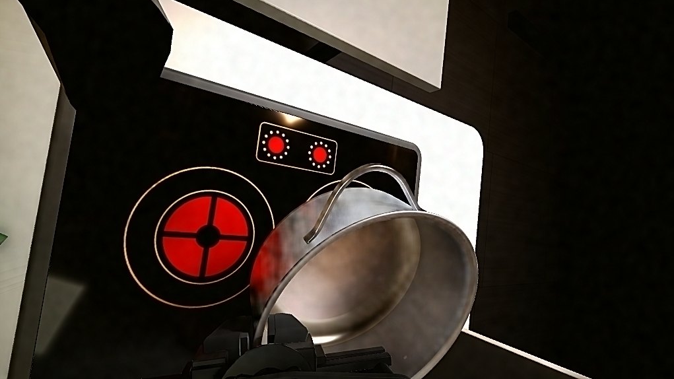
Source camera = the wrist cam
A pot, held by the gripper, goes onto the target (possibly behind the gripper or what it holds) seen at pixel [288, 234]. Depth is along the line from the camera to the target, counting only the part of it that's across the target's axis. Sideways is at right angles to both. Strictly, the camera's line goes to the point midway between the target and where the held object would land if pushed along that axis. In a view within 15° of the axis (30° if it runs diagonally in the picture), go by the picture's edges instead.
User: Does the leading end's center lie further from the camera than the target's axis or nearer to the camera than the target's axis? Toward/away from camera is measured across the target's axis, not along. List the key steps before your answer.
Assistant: Leading end at (338, 265), target at (288, 234)
Gap along the axis ≈ 52.7 mm
Pushed straight on, it lands at (300, 251)
Its miss has a component of 16.2 px further from the camera
Scale that way ≈ 1.16 px/mm
Offset = 16.2 / 1.16 = 14.0 mm
Answer: Further
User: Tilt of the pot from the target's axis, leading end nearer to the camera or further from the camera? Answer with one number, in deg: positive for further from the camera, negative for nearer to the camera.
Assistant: 1
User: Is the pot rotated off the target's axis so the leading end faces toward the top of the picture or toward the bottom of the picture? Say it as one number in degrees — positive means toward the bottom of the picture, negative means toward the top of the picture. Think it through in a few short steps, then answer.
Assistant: Leading end at (338, 265)
50 mm back along its center line: (377, 322)
If it were straight, that would be at (394, 286)
The difference has a component of 39.7 px toward the bottom of the picture
At about 2.11 px/mm, that's 39.7 / 2.11 = 18.8 mm
Its tail end leans asin(18.8 / 50) = 22° that way, so its leading end points toward the top of the picture
Answer: -22
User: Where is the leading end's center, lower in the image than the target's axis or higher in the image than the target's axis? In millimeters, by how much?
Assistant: Lower, 8.8 mm
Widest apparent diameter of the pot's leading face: 158 px
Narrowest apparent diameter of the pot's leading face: 119 px
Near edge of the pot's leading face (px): (269, 242)
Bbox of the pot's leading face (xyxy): [259, 193, 403, 328]
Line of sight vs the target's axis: 26°
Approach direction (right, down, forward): [-0.56, 0.00, 0.83]
